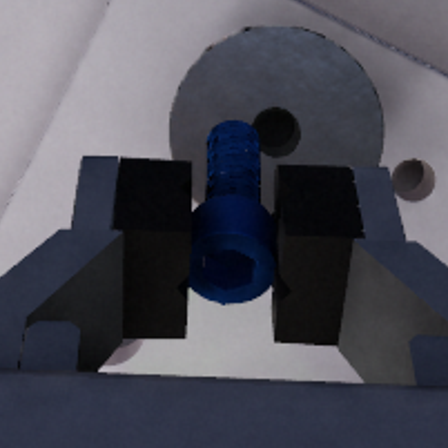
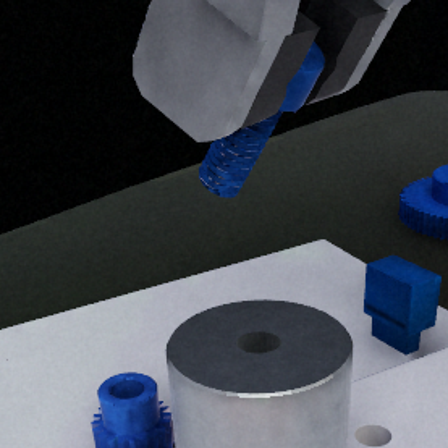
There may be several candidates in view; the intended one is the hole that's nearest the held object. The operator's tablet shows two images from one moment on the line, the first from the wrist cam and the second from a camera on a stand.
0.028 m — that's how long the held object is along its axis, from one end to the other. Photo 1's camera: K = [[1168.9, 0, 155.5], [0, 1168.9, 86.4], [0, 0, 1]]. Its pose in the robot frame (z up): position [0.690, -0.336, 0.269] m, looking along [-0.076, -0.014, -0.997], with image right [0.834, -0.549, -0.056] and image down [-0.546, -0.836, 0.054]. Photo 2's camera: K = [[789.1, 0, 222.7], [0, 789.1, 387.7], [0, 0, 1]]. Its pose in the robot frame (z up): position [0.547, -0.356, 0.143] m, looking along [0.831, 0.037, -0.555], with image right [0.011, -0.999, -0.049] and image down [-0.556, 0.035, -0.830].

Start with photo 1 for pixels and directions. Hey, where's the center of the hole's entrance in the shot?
x=276, y=132
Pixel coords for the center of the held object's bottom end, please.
x=233, y=138
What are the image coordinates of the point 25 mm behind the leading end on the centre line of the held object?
x=230, y=253
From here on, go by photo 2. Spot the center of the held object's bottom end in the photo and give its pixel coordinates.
x=218, y=182
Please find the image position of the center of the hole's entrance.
x=258, y=342
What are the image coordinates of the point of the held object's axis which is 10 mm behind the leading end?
x=240, y=137
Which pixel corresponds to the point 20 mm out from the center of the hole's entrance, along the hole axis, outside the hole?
x=256, y=252
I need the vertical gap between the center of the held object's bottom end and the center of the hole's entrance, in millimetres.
36.1 mm
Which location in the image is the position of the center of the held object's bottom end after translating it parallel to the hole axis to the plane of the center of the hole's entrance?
x=227, y=357
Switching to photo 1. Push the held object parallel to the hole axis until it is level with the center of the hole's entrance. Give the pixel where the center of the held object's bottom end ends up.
x=231, y=119
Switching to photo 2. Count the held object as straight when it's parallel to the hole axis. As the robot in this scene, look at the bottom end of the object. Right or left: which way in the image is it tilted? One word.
left
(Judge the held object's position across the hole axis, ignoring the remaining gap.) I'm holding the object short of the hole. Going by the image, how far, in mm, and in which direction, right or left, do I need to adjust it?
6.5 mm, right
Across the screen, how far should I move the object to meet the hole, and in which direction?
6.5 mm to the right
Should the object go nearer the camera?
No
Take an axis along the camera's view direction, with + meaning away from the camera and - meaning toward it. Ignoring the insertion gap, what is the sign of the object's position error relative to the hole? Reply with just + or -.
-
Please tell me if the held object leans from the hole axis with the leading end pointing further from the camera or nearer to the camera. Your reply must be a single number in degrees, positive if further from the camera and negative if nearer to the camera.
19.9
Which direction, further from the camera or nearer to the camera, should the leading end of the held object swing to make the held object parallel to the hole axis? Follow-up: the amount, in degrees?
nearer, 19.9°
